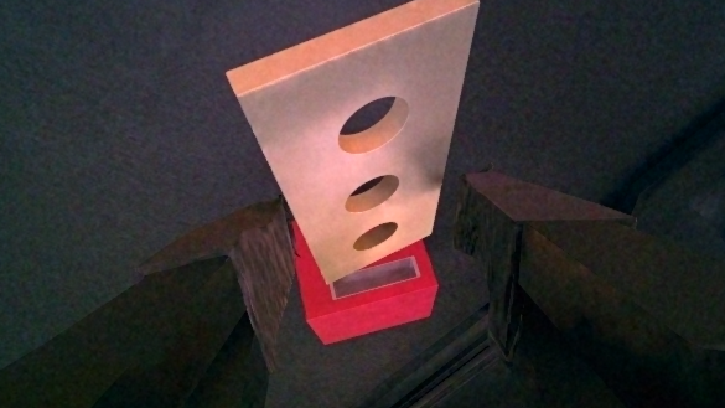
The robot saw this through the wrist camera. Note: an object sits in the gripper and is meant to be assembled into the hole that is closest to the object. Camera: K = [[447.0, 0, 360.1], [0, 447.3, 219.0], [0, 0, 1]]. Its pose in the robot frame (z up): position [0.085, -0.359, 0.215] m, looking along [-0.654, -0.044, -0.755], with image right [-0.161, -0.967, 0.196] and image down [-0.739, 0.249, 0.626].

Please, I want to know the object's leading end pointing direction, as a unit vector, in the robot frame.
[-0.91, 0.01, -0.41]

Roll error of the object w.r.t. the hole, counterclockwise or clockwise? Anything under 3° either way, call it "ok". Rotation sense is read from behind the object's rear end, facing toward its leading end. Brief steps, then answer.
Across its leading end, its midline runs from [323, 278] to [427, 227]
Matched to the hole, that would run from [319, 267] to [432, 237]
So it's rolled about 12° counterclockwise
Final answer: counterclockwise

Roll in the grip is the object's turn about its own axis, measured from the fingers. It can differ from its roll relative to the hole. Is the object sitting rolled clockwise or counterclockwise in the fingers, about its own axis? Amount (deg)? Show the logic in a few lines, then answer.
Across its leading end, its midline runs from [323, 278] to [427, 227]
Square in the fingers, that would run from [318, 256] to [435, 248]
So it's rolled about 23° counterclockwise
Final answer: counterclockwise, 23°

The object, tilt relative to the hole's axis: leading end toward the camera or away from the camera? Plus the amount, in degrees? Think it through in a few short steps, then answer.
If it were straight, the object would be seen about 22° from end-on
It's seen about 21° from end-on
Its rear end leans 22 - 21 = 1° toward the camera, so its leading end points away from the camera
Final answer: away, 1°

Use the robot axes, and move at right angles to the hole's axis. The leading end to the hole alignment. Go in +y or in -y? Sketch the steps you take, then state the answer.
Move right ≈ -1.8 mm, along [-0.06, -0.99, 0.13]
Move away from the camera ≈ 18.4 mm, along [0.39, -0.14, -0.91]
y: -1.8 × -0.99 + 18.4 × -0.14 = -0.8 mm
Final answer: -y

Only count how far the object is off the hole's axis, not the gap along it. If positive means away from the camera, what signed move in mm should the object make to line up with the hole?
+18.4 mm

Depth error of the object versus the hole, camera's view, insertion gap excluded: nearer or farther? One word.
nearer

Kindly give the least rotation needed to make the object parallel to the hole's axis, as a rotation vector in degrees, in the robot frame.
[0, 1, 0]

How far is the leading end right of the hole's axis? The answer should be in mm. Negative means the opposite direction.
+1.8

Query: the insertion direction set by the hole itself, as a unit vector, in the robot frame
[-0.92, 0.00, -0.39]
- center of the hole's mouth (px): [374, 277]
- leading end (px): [376, 252]
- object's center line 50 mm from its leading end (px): [367, 139]
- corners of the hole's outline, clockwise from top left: [331, 278], [410, 257], [417, 276], [336, 298]
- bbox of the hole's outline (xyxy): [331, 257, 417, 298]
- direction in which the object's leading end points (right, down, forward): [0.06, 0.42, 0.91]
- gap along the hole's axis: 73.8 mm
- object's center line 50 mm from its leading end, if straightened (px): [364, 134]
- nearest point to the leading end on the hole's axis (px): [362, 191]
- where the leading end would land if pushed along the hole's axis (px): [383, 320]
